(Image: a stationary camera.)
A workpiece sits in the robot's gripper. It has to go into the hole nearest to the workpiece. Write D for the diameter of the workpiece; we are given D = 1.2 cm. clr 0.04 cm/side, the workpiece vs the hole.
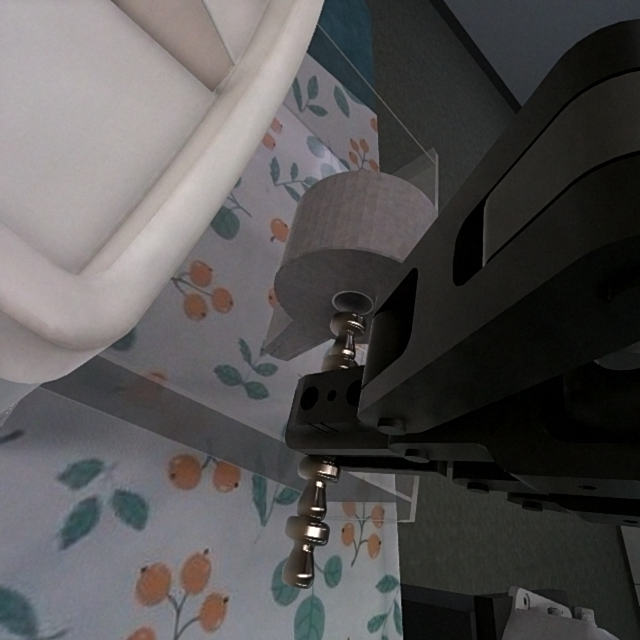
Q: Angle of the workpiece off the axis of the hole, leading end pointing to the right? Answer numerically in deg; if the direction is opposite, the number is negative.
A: +1
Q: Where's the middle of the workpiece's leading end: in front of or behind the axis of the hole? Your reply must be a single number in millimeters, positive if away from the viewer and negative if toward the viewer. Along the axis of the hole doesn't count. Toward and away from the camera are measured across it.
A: +4
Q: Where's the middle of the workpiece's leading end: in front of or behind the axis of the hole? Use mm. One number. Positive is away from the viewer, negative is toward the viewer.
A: +4
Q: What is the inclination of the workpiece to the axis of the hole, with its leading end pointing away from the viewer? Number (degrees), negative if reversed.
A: -4
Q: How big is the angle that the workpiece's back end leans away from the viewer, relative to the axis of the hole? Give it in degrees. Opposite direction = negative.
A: +4
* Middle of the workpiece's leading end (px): (349, 318)
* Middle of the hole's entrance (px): (352, 303)
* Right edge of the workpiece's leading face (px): (367, 321)
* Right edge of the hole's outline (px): (371, 306)
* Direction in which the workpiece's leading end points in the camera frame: [0.21, -0.86, 0.46]
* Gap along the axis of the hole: 3 mm
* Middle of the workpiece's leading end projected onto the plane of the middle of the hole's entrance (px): (351, 310)
